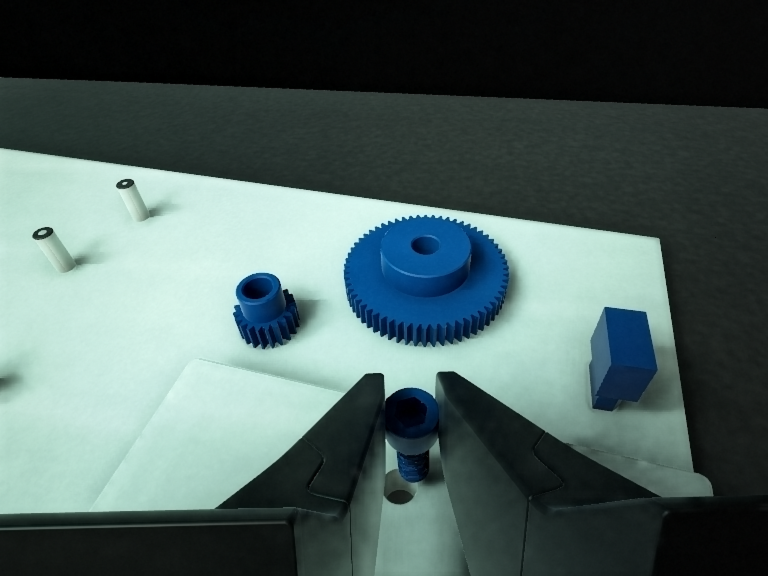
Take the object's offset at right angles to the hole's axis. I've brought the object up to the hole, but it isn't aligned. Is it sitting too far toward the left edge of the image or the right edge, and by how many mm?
The right edge, 4 mm

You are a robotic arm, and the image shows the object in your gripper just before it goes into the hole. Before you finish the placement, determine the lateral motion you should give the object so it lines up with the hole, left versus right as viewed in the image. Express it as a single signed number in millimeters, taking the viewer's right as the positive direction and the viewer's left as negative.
-4 mm

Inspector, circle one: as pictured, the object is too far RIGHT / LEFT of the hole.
Right

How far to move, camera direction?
3 mm toward the camera.

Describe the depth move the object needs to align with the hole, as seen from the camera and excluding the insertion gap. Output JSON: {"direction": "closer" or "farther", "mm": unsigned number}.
{"direction": "closer", "mm": 3}

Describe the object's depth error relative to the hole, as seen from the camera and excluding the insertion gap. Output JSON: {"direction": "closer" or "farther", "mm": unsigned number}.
{"direction": "farther", "mm": 3}
